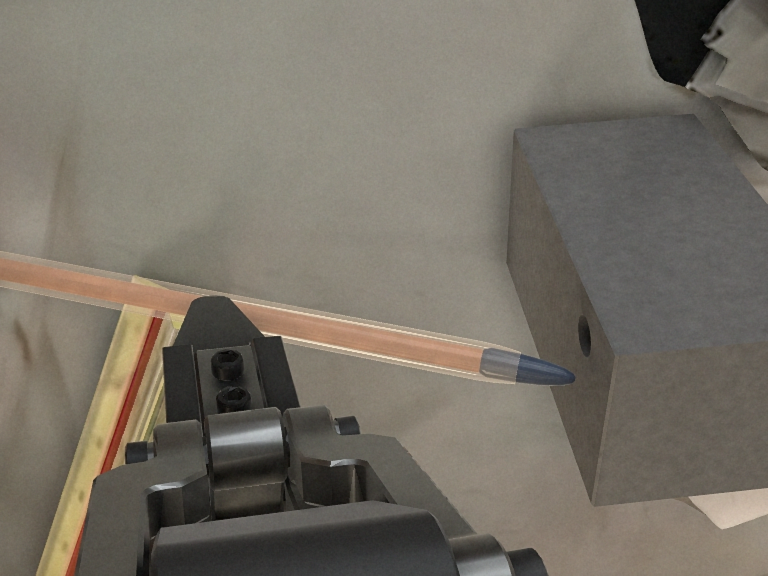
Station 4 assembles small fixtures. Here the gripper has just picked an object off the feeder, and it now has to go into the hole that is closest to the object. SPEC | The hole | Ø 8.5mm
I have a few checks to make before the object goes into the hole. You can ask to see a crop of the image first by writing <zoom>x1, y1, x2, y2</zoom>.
<zoom>440, 260, 660, 480</zoom>
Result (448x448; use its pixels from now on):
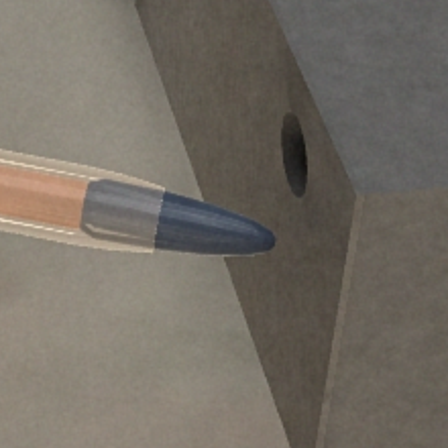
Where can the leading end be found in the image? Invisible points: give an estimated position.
(275, 242)
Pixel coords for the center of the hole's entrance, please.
(294, 154)
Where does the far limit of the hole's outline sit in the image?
(282, 156)
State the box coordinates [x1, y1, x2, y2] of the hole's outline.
[281, 110, 307, 198]
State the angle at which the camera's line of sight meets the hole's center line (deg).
75°
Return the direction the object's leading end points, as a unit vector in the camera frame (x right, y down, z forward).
[0.97, 0.17, -0.19]
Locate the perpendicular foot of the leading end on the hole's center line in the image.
(259, 157)
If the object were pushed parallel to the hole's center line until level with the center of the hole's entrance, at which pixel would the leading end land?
(310, 239)
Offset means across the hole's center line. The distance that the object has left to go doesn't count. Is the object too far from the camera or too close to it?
Too close to the camera, by 2 mm.
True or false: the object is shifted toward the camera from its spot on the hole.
True
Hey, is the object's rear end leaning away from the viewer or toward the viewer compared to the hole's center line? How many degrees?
away, 13°
